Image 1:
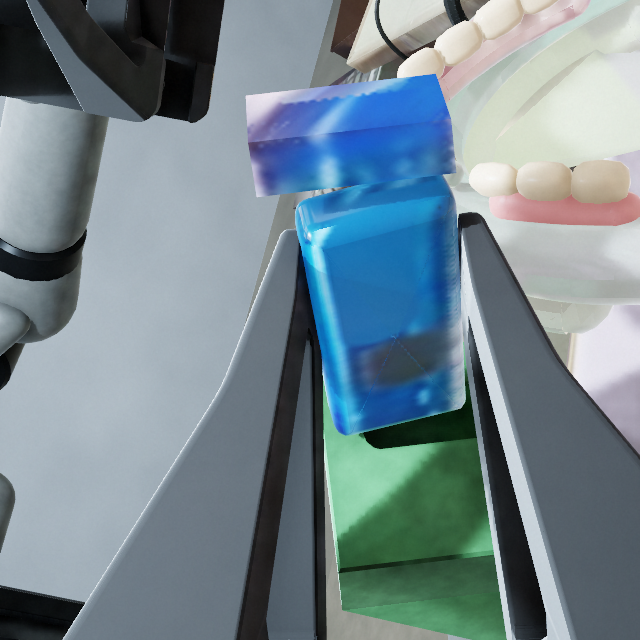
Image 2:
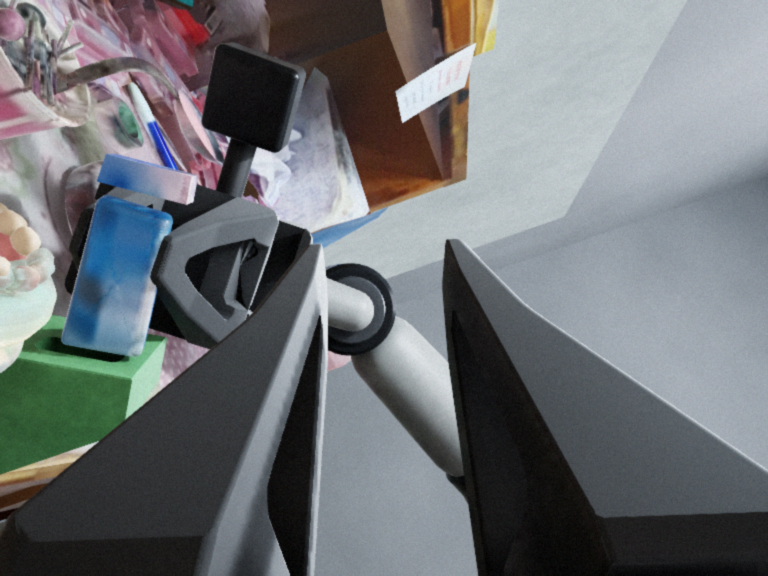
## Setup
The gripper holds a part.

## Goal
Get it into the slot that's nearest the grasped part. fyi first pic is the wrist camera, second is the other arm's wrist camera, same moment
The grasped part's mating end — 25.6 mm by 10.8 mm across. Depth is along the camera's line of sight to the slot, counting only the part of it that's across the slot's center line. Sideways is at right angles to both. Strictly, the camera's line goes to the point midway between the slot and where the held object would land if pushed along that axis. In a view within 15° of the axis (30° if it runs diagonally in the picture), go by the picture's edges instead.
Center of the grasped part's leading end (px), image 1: (396, 406)
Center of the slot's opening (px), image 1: (431, 413)
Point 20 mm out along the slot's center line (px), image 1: (438, 350)
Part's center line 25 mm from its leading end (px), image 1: (395, 323)
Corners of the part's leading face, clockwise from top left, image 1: (328, 401), (450, 373), (465, 412), (339, 441)
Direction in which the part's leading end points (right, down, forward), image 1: [0.08, 0.64, 0.76]
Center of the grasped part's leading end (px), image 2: (102, 349)
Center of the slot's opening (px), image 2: (82, 349)
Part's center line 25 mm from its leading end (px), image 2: (115, 279)
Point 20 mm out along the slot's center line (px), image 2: (91, 293)
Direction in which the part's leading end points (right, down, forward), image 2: [-0.27, 0.94, 0.19]
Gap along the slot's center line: 2.0 mm
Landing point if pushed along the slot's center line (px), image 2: (101, 354)
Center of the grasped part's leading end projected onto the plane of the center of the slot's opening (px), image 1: (395, 411)
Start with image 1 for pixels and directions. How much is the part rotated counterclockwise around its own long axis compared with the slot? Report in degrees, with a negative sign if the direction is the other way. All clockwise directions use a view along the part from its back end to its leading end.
7
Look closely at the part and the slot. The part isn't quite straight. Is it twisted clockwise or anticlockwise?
anticlockwise
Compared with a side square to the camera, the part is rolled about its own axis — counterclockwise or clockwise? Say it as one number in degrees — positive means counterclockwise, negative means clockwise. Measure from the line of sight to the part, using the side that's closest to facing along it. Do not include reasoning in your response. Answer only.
16
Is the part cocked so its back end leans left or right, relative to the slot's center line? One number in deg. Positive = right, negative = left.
-1
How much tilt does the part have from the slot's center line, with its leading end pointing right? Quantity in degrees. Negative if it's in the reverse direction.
1
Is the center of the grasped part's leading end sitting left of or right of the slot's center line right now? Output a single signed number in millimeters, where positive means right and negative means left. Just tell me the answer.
-6.9
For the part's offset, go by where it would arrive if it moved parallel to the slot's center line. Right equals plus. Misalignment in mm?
-6.9 mm
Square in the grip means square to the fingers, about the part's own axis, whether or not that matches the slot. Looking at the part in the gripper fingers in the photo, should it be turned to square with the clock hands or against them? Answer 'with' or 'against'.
with
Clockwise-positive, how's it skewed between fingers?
-13°
